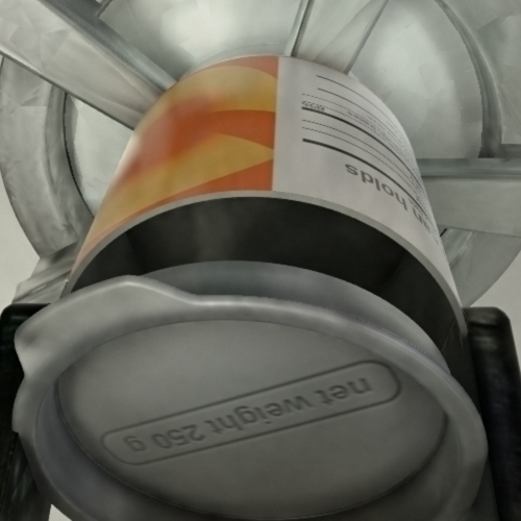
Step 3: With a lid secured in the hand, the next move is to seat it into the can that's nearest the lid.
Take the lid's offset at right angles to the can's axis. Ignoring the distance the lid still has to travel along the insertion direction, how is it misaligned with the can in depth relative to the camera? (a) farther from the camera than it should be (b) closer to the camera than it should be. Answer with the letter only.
a
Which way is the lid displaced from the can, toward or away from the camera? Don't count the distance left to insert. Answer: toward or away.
away
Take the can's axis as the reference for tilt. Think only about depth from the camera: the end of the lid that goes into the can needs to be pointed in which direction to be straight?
Away from the camera
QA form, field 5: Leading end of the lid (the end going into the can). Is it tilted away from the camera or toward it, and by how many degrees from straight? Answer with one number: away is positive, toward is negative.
-8°
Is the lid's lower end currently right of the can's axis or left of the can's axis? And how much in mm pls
Left, 1 mm
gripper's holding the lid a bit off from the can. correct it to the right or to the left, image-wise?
to the right
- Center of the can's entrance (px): (256, 370)
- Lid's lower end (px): (246, 409)
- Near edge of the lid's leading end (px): (255, 261)
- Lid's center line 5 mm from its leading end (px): (244, 438)
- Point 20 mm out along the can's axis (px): (250, 476)
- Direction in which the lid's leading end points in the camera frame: [0.10, -0.60, 0.79]
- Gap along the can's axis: 6 mm
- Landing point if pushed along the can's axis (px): (248, 383)
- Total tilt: 8°
